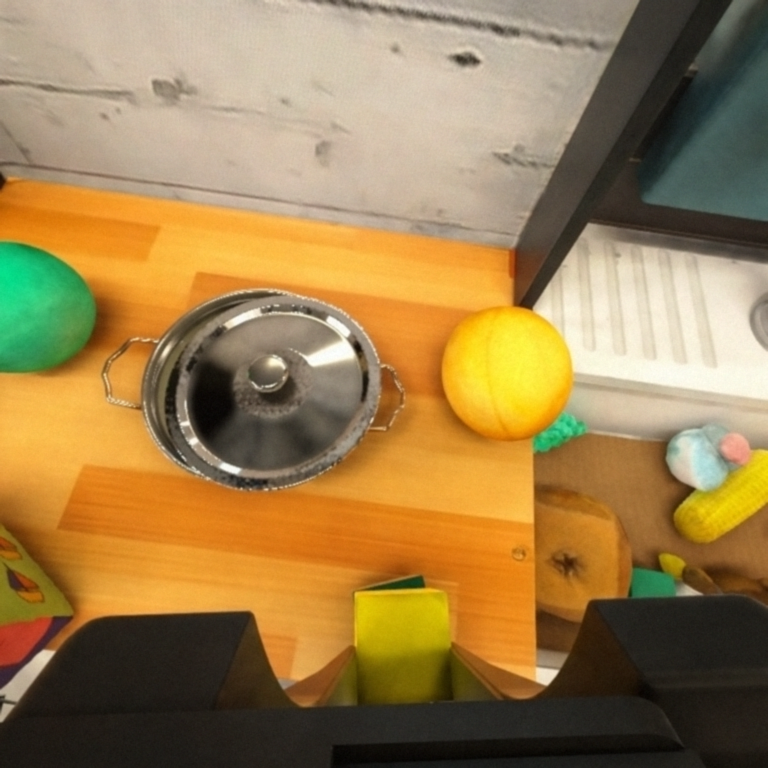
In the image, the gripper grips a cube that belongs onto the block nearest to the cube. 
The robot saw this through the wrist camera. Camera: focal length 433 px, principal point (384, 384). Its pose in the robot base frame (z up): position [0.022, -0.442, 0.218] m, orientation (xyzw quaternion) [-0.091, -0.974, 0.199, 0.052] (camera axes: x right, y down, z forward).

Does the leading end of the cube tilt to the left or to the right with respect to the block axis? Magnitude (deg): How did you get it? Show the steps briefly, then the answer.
Leading end at (395, 634)
20 mm back along its center line: (401, 642)
If it were straight, that would be at (400, 642)
The difference has a component of 0.7 px to the right
At about 3.04 px/mm, that's 0.7 / 3.04 = 0.2 mm
Its rear end leans asin(0.2 / 20) = 1° that way, so its leading end points to the left
Answer: 1 degree left
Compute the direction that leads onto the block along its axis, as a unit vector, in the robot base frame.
[0.00, 0.00, -1.00]
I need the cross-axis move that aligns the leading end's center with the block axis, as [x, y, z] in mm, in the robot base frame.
[-1.4, -2.6, 0.0]
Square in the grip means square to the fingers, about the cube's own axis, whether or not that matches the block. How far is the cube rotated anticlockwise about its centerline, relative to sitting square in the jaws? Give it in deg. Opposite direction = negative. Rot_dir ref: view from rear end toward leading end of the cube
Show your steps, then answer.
Across its leading end, its midline runs from (355, 636) to (434, 631)
Square in the fingers, that would run from (355, 635) to (434, 632)
So it's rolled about 0°
Answer: 0
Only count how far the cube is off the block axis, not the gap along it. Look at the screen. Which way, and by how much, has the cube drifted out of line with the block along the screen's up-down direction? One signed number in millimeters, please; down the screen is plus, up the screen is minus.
+2.9 mm
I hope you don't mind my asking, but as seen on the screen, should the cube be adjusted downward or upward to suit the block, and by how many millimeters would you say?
Upward, 2.9 mm
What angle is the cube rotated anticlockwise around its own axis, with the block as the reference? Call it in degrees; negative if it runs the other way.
-9
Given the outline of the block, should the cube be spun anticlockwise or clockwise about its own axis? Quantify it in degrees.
9 degrees anticlockwise
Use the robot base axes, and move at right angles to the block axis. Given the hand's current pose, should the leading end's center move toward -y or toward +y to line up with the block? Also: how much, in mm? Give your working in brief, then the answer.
Move to the right ≈ 0.9 mm, along [-0.98, 0.20, 0.00]
Move toward the bottom of the picture ≈ -2.9 mm, along [0.20, 0.98, 0.00]
y: 0.9 × 0.2 + -2.9 × 0.98 = -2.7 mm
Answer: 2.7 mm -y
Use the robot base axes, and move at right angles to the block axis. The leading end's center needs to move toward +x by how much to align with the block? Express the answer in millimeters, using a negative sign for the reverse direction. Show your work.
Move to the right ≈ 0.9 mm, along [-0.98, 0.20, 0.00]
Move toward the bottom of the picture ≈ -2.9 mm, along [0.20, 0.98, 0.00]
x: 0.9 × -0.98 + -2.9 × 0.2 = -1.5 mm
Answer: -1.5
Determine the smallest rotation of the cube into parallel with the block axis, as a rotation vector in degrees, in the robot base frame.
[1, 1, 0]
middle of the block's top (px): (395, 623)
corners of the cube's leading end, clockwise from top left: (354, 591), (431, 588), (437, 678), (355, 684)
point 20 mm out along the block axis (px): (401, 629)
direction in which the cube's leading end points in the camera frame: [-0.08, 0.39, 0.92]
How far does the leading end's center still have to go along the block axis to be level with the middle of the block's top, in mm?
Hard to tell from nearly end-on: about 0 to 17 mm. A side view would help.
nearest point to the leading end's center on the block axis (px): (397, 625)
